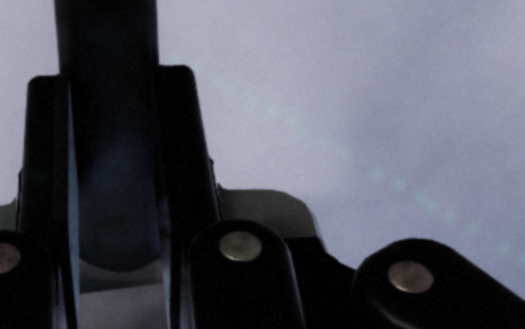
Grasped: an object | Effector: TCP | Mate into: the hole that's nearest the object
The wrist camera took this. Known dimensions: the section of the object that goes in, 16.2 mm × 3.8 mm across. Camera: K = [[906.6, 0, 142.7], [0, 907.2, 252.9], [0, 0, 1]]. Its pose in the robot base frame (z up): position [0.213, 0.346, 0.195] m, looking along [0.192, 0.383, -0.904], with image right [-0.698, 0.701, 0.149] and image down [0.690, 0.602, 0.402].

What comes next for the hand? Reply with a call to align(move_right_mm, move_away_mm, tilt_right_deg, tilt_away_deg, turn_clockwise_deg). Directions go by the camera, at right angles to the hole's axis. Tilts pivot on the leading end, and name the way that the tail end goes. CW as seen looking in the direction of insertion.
align(-1.5, 1.7, 0, 0, -11)
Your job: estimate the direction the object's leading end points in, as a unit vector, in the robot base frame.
[0.64, 0.73, -0.26]
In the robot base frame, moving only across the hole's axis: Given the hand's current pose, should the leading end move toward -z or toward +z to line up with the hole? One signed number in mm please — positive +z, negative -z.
-2
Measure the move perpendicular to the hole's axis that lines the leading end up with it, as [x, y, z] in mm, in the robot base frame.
[0.7, -1.2, -1.8]
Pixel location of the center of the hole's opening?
(112, 273)
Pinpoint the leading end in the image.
(120, 269)
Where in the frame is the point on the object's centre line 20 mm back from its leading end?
(115, 177)
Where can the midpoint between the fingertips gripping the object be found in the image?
(112, 119)
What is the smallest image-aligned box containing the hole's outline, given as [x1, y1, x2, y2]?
[53, 253, 170, 295]
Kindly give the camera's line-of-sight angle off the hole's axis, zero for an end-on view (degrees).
50.1
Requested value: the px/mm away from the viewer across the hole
3.5
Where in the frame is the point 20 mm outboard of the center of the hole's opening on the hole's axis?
(106, 182)
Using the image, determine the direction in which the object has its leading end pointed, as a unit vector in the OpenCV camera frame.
[0.02, 0.78, 0.63]
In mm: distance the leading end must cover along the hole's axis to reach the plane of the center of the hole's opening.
2 mm
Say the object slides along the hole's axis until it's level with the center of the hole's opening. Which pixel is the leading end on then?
(121, 279)
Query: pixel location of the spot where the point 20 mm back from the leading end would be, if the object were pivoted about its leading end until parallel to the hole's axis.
(115, 176)
